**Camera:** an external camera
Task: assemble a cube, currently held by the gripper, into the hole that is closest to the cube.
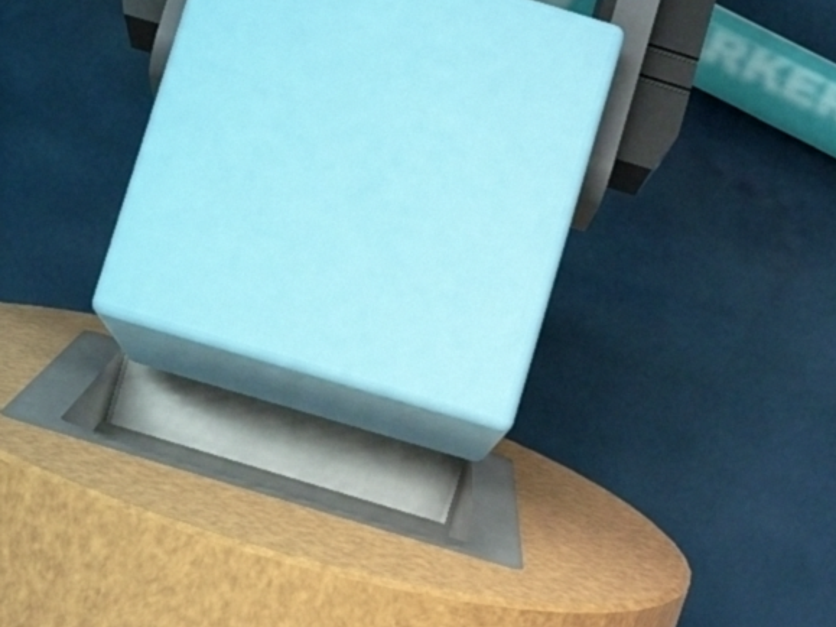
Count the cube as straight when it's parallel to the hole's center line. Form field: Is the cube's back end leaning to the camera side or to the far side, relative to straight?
The back end leans 17° to the far side.
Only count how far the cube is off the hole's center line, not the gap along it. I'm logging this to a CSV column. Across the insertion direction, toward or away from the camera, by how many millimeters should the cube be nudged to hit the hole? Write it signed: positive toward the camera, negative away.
-8.9
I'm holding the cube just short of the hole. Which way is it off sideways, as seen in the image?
Right.
